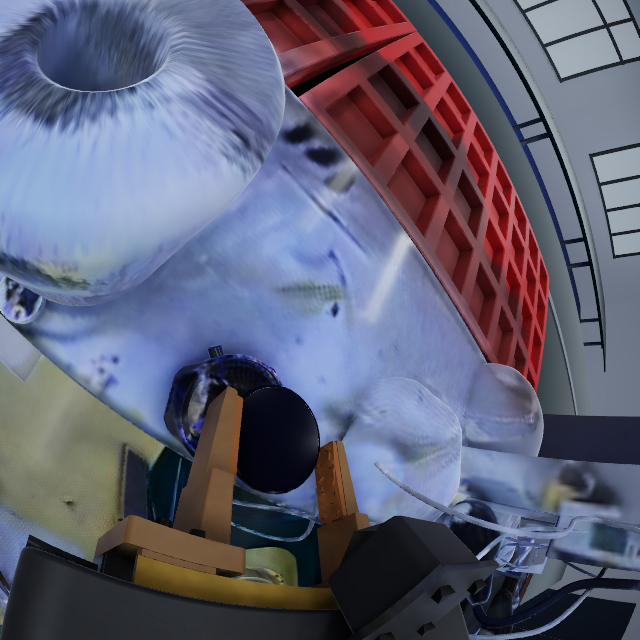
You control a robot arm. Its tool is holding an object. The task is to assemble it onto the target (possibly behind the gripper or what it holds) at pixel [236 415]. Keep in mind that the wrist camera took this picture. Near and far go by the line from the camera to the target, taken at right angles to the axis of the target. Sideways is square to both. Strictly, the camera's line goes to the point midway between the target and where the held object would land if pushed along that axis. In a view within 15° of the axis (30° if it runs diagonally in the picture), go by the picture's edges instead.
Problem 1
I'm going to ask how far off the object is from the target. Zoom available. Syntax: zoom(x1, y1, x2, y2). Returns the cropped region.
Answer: zoom(140, 270, 420, 550)
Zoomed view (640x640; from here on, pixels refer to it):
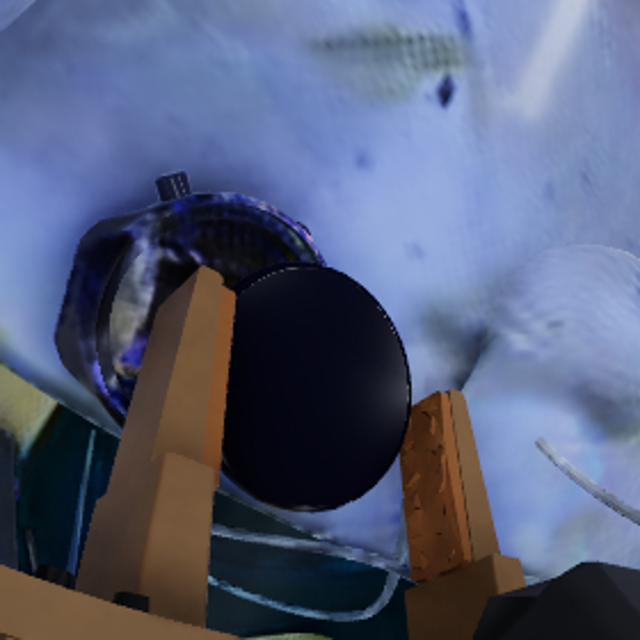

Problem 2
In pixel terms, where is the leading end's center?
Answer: (306, 386)

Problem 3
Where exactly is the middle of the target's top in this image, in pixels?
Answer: (220, 331)

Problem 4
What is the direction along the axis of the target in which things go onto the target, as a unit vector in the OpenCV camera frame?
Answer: [-0.62, 0.07, 0.78]

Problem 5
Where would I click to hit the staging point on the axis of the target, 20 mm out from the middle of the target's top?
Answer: (273, 355)

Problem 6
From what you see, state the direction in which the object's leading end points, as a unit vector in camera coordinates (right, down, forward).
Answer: [-0.65, 0.33, 0.68]

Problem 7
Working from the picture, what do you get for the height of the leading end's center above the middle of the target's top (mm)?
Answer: 7.8 mm

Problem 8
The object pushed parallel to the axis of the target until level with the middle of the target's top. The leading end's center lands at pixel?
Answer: (285, 376)

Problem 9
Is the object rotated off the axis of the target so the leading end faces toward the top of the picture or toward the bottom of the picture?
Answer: Down

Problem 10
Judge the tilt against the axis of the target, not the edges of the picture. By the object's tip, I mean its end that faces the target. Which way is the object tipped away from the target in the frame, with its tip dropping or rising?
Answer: dropping

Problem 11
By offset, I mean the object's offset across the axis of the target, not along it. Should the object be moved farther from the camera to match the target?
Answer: No

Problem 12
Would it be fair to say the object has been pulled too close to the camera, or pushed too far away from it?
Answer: pushed
